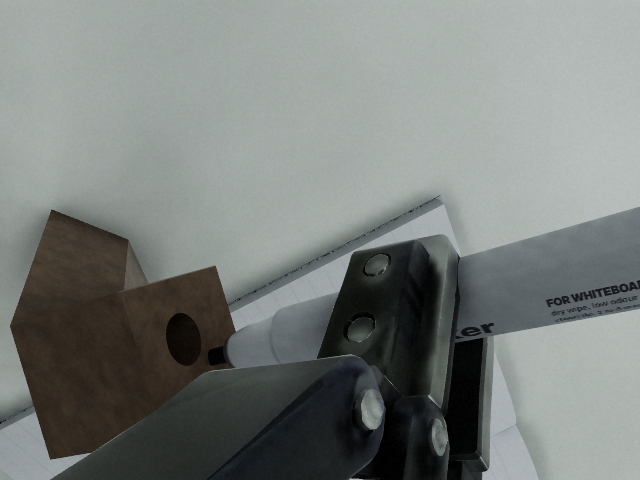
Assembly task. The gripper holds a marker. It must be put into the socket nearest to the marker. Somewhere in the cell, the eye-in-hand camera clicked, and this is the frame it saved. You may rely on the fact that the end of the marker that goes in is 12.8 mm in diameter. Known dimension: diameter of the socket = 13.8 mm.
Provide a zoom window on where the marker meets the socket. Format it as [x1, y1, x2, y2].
[80, 180, 350, 450]
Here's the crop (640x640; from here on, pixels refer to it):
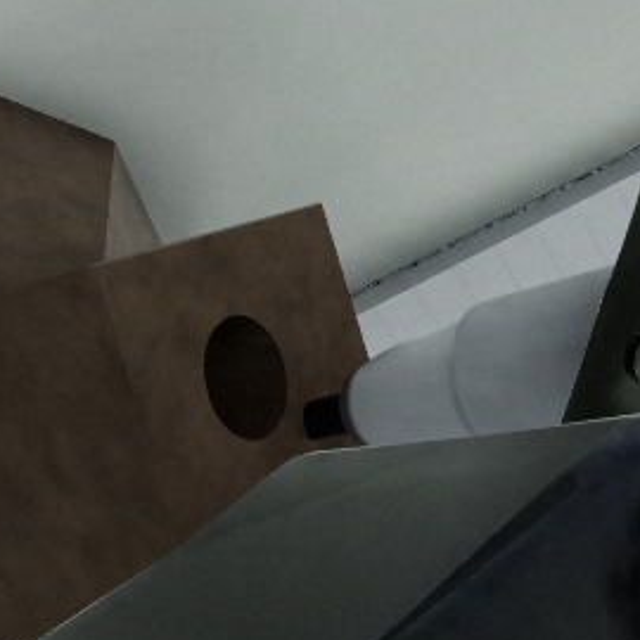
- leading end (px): [306, 422]
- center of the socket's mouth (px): [247, 377]
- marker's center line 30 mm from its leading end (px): [521, 372]
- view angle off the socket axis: 52°
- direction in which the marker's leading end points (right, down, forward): [-0.84, 0.28, 0.48]
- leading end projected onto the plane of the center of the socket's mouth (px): [300, 423]
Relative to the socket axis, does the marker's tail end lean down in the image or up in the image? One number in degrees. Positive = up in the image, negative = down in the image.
0
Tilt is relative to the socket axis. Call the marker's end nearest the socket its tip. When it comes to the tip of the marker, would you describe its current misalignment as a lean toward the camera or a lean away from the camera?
Away
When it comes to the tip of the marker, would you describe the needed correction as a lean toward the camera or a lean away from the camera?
Toward
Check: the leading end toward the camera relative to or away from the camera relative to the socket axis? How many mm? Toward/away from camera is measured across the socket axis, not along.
away, 7.5 mm
